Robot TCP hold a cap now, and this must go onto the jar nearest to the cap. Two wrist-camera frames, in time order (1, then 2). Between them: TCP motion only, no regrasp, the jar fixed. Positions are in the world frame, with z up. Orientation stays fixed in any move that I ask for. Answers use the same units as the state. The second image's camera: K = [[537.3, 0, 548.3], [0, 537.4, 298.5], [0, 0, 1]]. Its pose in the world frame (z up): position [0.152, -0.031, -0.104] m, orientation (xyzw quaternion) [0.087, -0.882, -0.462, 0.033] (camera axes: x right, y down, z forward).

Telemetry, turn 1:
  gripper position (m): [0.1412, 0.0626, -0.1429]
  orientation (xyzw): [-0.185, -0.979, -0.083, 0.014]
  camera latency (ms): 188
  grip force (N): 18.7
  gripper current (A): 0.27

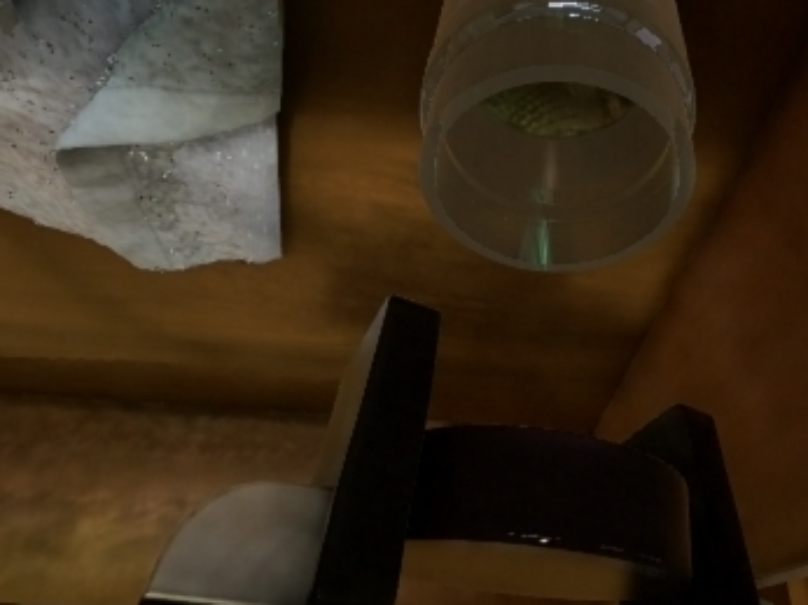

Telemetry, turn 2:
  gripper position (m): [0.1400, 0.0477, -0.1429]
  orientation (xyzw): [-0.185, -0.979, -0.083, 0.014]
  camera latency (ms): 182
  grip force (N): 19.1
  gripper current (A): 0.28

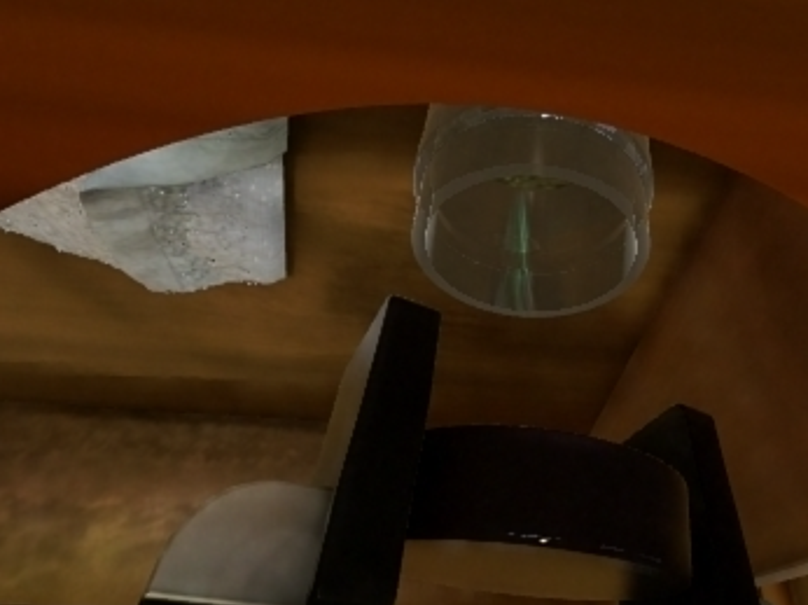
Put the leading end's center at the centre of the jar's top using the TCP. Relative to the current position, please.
[0.0029, -0.0105, -0.0335]

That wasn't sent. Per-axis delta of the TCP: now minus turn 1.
[-0.0012, -0.0149, 0.0000]
